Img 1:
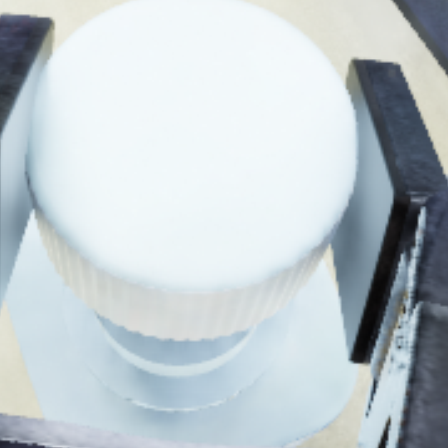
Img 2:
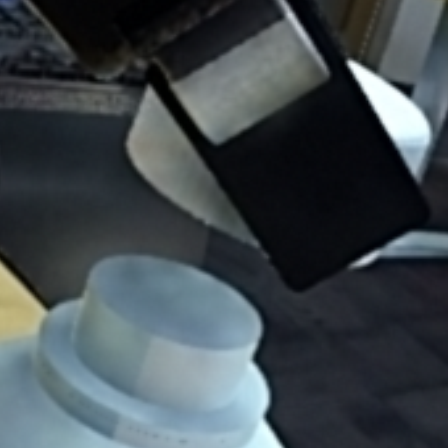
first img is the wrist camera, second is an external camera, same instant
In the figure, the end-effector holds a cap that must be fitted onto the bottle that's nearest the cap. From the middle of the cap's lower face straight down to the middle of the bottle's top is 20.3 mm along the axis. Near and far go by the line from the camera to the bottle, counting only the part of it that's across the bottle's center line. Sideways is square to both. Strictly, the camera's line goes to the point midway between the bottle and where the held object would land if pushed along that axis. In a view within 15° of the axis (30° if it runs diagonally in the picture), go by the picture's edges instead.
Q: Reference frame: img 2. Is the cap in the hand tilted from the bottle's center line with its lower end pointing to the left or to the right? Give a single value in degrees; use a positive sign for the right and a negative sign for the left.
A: -4
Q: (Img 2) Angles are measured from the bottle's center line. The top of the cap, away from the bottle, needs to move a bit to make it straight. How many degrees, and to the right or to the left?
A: 4° to the left
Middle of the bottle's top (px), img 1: (178,275)
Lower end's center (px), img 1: (185,196)
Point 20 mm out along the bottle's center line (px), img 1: (179,237)
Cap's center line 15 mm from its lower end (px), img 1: (190,147)
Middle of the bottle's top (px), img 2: (177,300)
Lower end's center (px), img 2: (254,192)
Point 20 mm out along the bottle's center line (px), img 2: (216,184)
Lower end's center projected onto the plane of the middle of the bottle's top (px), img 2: (212,309)
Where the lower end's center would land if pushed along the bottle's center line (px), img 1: (183,239)
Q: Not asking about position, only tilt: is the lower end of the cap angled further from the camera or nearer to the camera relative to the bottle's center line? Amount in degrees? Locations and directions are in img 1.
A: 4° nearer
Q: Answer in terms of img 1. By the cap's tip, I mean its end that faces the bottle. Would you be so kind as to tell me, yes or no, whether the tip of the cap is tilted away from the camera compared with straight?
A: No
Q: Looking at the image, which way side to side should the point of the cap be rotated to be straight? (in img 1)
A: Right
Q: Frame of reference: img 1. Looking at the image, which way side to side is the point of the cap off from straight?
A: Left
